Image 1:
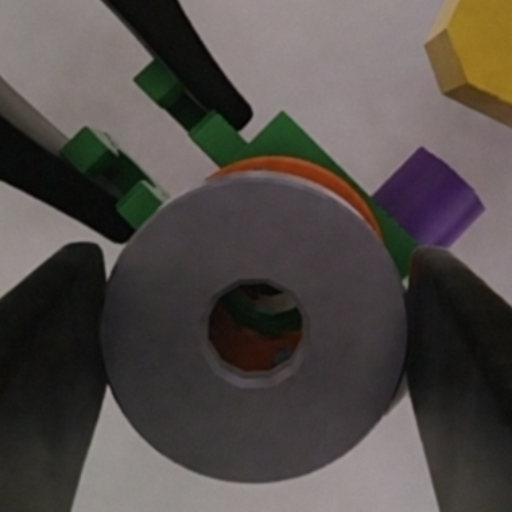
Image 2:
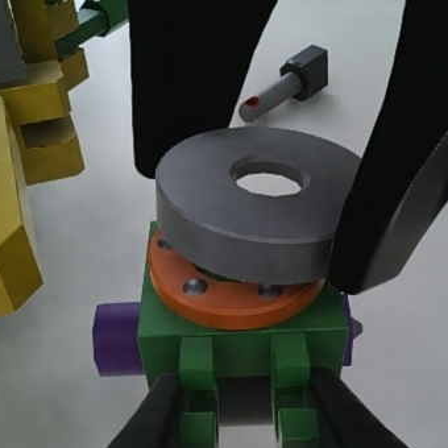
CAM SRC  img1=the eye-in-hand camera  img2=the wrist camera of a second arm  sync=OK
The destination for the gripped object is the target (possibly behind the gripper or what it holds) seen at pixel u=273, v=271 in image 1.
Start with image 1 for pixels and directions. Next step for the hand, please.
Tilt the gripped object's tail end 8° toward the top of the picture, pivoting on its leading end. Move the gripped object 2.9 mm to the right and 6.1 mm toward the top of the picture. Then guide it straight on.
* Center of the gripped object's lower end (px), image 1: [256, 312]
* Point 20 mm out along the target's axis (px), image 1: [274, 286]
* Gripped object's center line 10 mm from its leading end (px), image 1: [255, 332]
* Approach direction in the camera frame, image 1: [-0.02, 0.09, 1.00]
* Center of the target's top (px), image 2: [237, 242]
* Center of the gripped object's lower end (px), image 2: [265, 216]
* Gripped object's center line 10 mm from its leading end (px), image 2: [269, 176]
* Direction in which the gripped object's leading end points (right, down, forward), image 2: [-0.06, 0.79, 0.61]
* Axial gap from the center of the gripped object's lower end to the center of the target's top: 5.0 mm
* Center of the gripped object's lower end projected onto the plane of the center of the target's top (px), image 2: [265, 234]
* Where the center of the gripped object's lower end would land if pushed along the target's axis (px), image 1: [256, 307]
